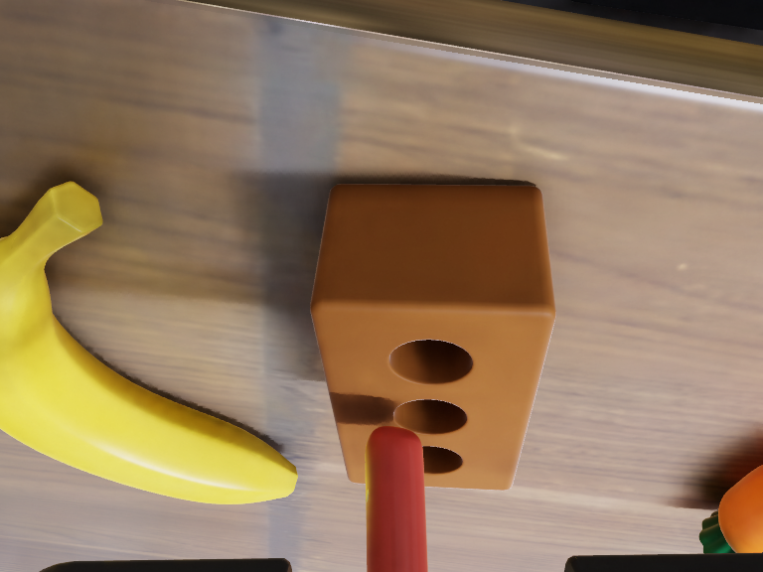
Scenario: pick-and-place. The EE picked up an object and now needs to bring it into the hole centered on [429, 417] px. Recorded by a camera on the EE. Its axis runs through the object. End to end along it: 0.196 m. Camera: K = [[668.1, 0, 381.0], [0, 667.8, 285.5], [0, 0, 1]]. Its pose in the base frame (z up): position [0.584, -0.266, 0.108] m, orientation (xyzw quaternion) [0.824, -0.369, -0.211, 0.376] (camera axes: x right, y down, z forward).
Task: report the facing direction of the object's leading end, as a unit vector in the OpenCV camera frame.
[0.06, -0.77, 0.64]
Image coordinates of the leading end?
(393, 431)
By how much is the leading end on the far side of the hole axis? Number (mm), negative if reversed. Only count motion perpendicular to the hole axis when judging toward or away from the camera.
-2.6
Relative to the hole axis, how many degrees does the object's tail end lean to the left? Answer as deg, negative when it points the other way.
0
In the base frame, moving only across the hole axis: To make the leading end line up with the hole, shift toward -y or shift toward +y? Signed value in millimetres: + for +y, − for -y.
-9.0
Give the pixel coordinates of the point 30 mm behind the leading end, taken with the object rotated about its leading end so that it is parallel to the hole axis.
(385, 546)
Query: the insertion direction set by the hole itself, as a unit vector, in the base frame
[0.00, 0.00, -1.00]
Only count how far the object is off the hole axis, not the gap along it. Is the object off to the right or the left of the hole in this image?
The left
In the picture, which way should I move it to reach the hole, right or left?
right
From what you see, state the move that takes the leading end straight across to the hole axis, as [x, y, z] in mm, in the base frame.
[4.3, -9.0, 0.0]
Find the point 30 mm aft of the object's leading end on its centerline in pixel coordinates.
(386, 546)
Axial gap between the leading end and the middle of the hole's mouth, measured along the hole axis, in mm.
6.1 mm
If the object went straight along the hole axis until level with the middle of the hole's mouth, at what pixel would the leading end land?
(394, 411)
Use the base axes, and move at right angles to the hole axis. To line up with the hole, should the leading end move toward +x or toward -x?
+x
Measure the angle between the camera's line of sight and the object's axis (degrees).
62°
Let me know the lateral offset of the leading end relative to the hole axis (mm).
10.0 mm
